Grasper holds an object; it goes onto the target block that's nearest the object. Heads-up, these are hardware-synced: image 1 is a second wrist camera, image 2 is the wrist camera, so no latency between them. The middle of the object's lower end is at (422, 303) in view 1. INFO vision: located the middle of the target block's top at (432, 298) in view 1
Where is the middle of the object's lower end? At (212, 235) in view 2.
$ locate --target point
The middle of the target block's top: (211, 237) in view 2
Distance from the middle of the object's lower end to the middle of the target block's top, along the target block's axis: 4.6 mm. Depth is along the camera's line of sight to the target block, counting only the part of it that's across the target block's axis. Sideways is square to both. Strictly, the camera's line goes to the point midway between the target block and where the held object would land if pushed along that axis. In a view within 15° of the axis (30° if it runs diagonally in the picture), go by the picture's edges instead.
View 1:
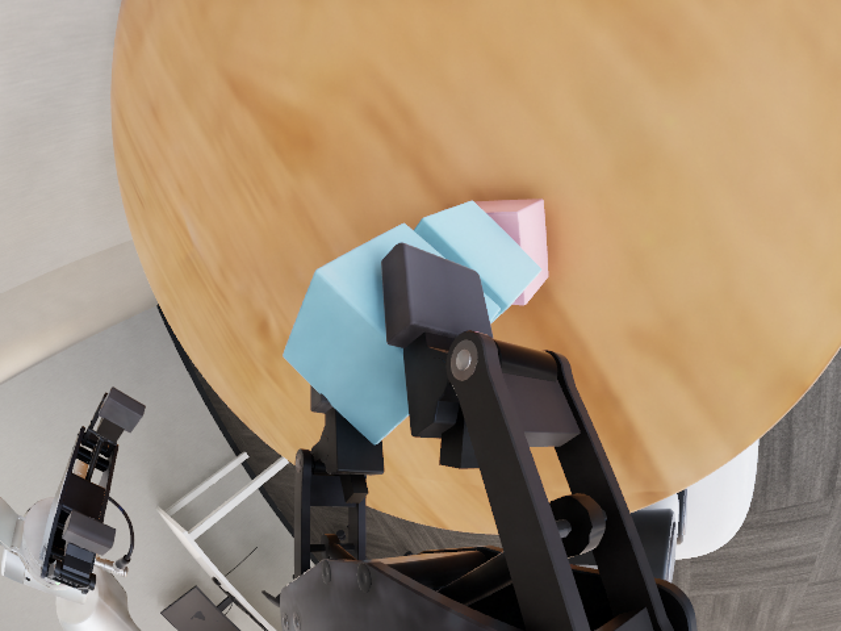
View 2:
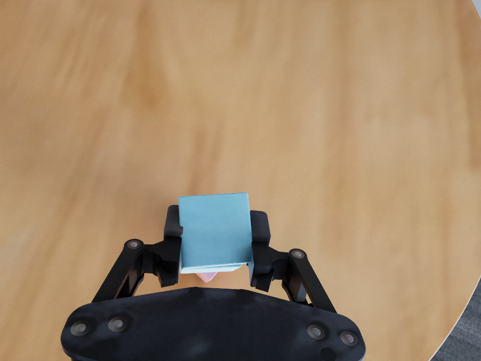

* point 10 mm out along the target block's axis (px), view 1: (411, 313)
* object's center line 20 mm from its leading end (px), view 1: (375, 344)
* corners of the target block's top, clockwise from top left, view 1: (421, 216), (510, 305), (440, 370), (368, 293)
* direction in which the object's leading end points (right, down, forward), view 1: [0.50, -0.45, 0.74]
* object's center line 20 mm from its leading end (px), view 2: (214, 231)
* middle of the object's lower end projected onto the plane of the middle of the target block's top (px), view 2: (211, 237)
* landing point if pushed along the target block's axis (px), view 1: (431, 297)
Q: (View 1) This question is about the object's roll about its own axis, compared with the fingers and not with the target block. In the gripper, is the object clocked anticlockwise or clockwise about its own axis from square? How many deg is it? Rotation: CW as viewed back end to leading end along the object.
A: anticlockwise, 8°
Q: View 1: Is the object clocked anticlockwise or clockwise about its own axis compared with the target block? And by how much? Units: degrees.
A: anticlockwise, 2°
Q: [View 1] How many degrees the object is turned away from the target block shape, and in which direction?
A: 2° counterclockwise
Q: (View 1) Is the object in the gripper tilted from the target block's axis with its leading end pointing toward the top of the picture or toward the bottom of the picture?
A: up
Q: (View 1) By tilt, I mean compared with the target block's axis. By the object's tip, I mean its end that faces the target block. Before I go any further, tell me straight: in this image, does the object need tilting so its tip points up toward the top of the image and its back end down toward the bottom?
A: No
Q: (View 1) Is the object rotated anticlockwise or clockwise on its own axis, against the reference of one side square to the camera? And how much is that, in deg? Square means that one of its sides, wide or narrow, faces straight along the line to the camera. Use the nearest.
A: anticlockwise, 9°
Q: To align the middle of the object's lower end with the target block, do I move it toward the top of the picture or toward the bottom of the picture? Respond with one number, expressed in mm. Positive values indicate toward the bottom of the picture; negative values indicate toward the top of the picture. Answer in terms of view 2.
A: 0.3
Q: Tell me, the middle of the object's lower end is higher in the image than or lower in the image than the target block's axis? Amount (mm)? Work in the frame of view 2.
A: higher, 0.3 mm
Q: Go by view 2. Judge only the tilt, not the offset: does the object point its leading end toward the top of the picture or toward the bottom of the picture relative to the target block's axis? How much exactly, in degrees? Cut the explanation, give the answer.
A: up, 4°
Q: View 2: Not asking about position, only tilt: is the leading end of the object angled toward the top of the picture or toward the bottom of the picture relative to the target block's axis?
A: up
